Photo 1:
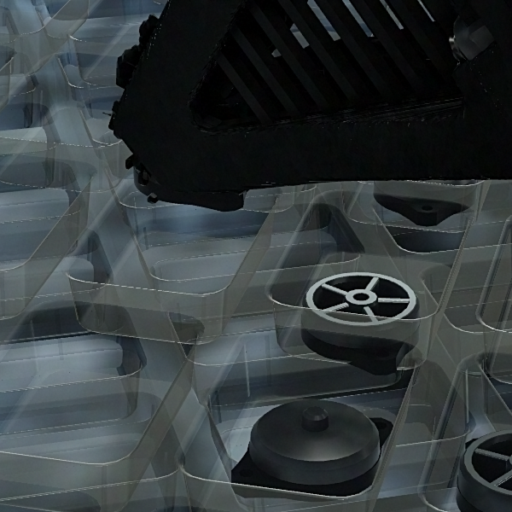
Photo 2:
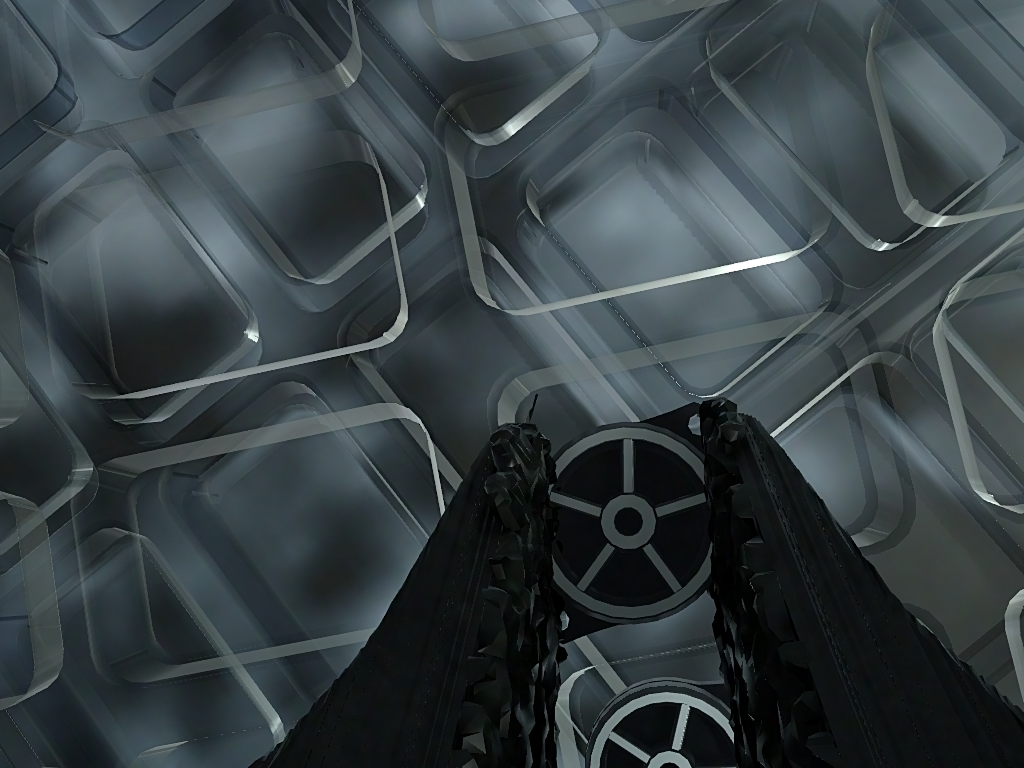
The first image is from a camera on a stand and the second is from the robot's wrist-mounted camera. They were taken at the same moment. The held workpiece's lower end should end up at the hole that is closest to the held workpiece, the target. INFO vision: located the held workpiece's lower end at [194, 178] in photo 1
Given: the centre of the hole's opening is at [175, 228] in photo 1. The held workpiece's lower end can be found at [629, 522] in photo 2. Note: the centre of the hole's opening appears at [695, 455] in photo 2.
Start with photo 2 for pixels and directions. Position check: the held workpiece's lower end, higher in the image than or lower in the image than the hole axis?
Lower
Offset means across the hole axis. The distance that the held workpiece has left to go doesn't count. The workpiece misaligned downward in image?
Yes
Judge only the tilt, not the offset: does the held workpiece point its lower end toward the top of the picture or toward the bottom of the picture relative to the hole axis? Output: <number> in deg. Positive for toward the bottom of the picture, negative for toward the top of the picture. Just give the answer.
0.5
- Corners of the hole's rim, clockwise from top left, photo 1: [136, 169], [284, 185], [220, 295], [56, 276]
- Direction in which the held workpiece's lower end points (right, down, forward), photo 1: [-0.01, 0.86, 0.51]
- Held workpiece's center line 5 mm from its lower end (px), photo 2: [628, 521]
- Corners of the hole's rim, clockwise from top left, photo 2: [485, 376], [859, 297], [918, 538], [530, 612]
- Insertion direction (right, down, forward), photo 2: [0.12, 0.12, 0.99]
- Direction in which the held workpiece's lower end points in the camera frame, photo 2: [0.12, 0.13, 0.98]
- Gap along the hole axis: 13.3 mm
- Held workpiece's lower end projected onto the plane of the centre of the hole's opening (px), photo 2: [631, 522]
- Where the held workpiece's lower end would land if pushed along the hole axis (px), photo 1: [196, 254]
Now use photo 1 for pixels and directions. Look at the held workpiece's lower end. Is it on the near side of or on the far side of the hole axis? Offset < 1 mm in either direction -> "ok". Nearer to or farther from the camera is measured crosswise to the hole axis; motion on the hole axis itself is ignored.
Near side
